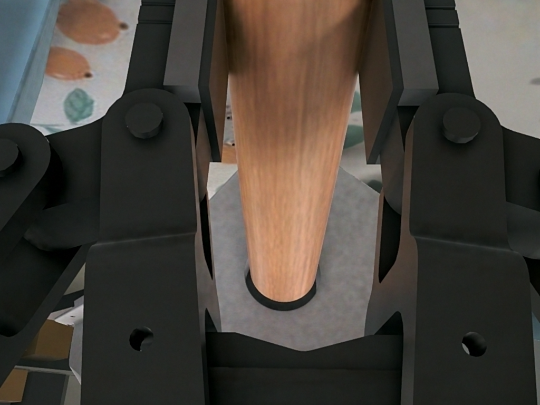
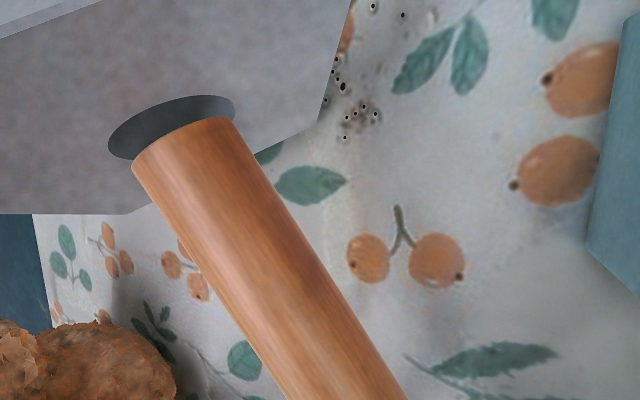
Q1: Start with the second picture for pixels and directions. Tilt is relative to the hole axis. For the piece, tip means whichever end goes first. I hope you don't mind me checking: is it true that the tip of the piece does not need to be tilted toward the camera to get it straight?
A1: Yes
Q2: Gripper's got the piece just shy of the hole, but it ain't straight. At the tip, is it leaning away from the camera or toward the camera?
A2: Toward
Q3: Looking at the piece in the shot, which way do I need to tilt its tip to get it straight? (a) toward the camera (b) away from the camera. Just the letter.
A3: b
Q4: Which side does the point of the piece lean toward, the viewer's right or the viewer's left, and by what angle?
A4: The viewer's left, 6°
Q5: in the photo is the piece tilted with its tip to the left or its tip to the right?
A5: left
